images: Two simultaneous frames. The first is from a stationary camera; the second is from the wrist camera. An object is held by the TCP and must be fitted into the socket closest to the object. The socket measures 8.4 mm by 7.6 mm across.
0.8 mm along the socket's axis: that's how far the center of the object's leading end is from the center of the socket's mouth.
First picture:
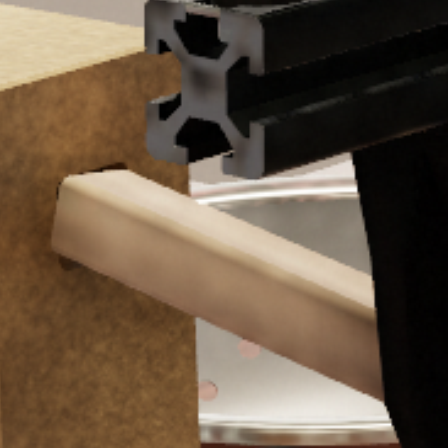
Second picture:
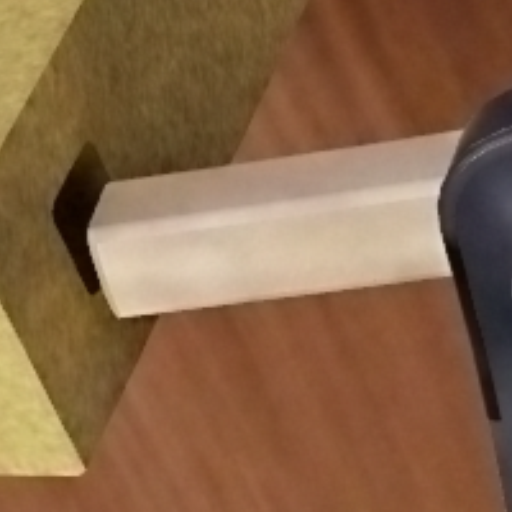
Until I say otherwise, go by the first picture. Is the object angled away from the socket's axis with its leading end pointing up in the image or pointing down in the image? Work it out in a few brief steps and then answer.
Leading end at (83, 208)
30 mm back along its center line: (363, 328)
If it were straight, that would be at (369, 268)
The difference has a component of 60.4 px down in the image
At about 13.32 px/mm, that's 60.4 / 13.32 = 4.5 mm
Its tail end leans asin(4.5 / 30) = 9° that way, so its leading end points up in the image
Answer: Up
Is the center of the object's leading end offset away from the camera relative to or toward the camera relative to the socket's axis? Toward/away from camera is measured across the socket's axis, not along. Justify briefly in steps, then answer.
The first picture: leading end at (83, 208), socket at (94, 216)
The second picture: leading end at (104, 250), socket at (91, 218)
Let g be the gap along the axis, d the offset away from the first picture's camera, and s the offset downward in the first picture
s ≈ -0.5 mm
In the first picture it looks -0.9 mm out along the axis: 0.73 g + 0.68 d = -0.9
In the second picture it looks 0.9 mm out along the axis: 0.87 g - 0.18 d + 0.46 s = 0.9
Solving: g = 0.8 mm, d = -2.2 mm
Answer: Toward
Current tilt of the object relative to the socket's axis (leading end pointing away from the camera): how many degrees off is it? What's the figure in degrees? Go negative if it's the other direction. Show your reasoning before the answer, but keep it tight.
If it were straight, the object would be seen about 47° from end-on
It's seen about 50° from end-on
Its tail end leans 50 - 47 = 3° away from the camera, so its leading end points toward the camera
Answer: -3
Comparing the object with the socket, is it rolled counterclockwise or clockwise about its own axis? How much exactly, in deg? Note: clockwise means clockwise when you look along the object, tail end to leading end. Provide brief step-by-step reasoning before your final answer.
Across its leading end, its midline runs from (77, 247) to (90, 168)
Matched to the socket, that would run from (81, 246) to (86, 169)
So it's rolled about 7° clockwise
Answer: Clockwise, 7 deg
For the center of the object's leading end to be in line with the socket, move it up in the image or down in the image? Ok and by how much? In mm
Down, 0.5 mm
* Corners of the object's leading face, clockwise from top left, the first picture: (57, 173), (122, 164), (110, 242), (45, 252)
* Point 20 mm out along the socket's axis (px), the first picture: (279, 255)
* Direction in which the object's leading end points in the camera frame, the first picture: [-0.67, -0.29, 0.69]
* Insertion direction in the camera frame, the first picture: [-0.67, -0.14, 0.73]
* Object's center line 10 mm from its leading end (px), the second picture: (243, 233)
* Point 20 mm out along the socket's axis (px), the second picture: (361, 211)
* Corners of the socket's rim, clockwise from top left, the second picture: (89, 134), (131, 224), (92, 302), (48, 210)
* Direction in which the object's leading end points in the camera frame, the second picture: [-0.94, 0.14, 0.30]
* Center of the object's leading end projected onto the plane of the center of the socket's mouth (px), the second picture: (94, 251)
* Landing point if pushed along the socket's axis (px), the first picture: (76, 206)
